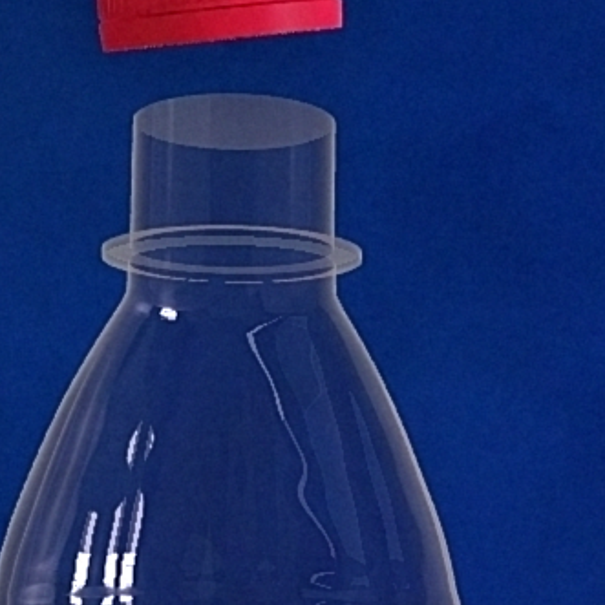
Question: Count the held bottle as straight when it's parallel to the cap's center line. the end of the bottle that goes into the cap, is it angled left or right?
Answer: right

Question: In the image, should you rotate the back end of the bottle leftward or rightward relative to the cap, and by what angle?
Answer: Rightward, 7°

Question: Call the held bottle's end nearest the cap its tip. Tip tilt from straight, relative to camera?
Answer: 19° away from the camera.

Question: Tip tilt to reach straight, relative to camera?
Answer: 19° toward the camera.
